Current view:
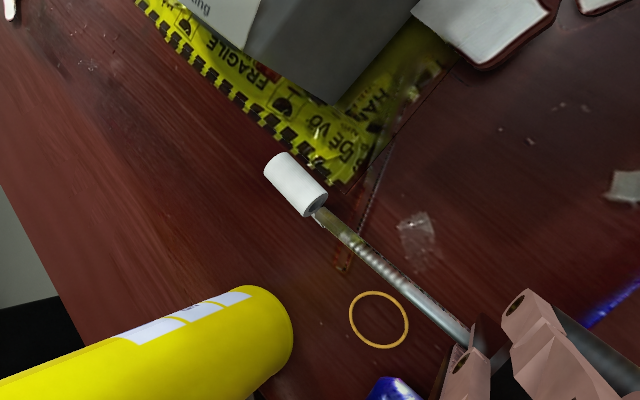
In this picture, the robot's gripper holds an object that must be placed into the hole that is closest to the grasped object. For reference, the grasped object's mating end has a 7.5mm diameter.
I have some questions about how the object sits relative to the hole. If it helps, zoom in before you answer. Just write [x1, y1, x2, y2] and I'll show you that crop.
[270, 180, 370, 280]
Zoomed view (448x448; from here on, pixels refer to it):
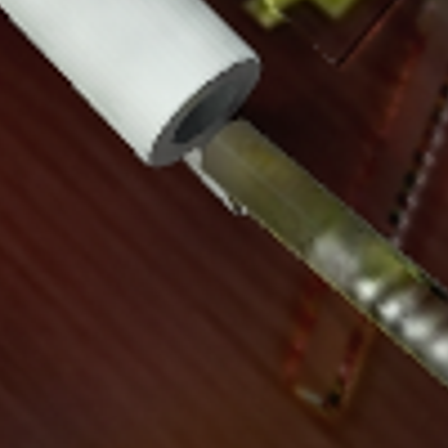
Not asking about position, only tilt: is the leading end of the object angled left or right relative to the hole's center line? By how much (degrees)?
5 degrees left
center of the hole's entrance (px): (205, 113)
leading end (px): (223, 145)
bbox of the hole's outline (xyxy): [172, 81, 238, 145]
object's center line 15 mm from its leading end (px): (323, 230)
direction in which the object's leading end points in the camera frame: [-0.71, -0.59, 0.39]
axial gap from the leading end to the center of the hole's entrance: 4.0 mm
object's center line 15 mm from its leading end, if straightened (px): (316, 243)
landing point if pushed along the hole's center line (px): (199, 120)
